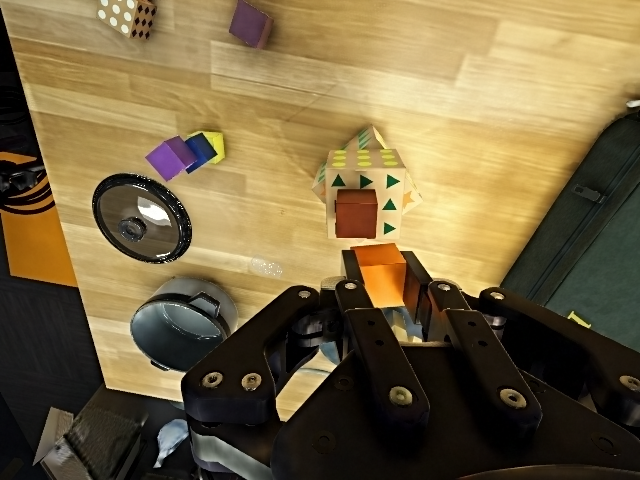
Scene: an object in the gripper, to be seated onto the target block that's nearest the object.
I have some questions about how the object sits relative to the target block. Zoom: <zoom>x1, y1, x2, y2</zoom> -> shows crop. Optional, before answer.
<zoom>290, 170, 430, 310</zoom>
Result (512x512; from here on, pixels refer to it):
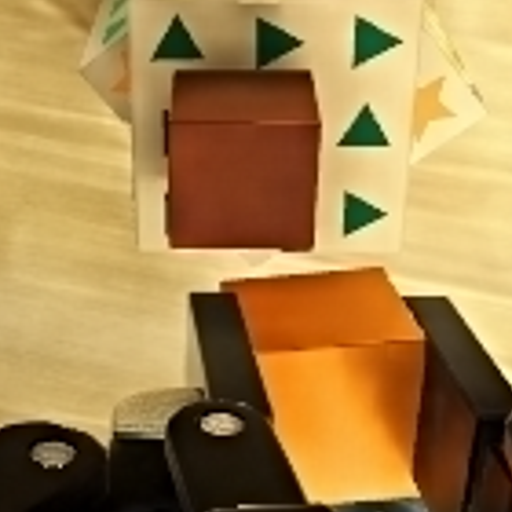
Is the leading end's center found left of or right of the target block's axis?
Right
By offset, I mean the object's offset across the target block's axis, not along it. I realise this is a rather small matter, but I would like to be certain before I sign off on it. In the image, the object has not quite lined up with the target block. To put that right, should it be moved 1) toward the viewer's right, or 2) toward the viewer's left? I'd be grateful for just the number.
2
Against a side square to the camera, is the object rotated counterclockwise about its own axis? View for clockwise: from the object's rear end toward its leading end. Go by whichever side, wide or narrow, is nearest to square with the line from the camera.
No
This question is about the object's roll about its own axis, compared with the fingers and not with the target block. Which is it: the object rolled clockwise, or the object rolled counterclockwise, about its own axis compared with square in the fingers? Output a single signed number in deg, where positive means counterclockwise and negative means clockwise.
6
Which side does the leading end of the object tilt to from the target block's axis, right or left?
Left
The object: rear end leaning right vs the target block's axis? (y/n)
Yes
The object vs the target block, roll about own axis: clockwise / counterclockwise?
Counterclockwise
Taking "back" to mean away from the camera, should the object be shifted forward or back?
forward
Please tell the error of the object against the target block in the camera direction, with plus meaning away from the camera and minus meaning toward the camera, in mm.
+16.4 mm
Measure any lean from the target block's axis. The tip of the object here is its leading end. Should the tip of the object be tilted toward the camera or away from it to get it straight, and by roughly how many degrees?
Toward the camera, 6°
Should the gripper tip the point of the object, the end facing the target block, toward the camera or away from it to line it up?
Toward the camera
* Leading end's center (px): (304, 345)
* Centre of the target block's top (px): (242, 188)
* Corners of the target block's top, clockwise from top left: (166, 120), (322, 121), (314, 252), (167, 250)
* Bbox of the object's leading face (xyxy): [219, 265, 384, 421]
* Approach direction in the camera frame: [0.09, -0.49, 0.87]
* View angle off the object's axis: 28°
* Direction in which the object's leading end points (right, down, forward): [-0.01, -0.38, 0.93]
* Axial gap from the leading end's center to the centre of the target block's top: 24.9 mm
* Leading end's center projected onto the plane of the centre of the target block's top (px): (296, 267)
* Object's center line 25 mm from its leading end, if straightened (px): (314, 444)
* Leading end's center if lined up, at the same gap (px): (244, 259)
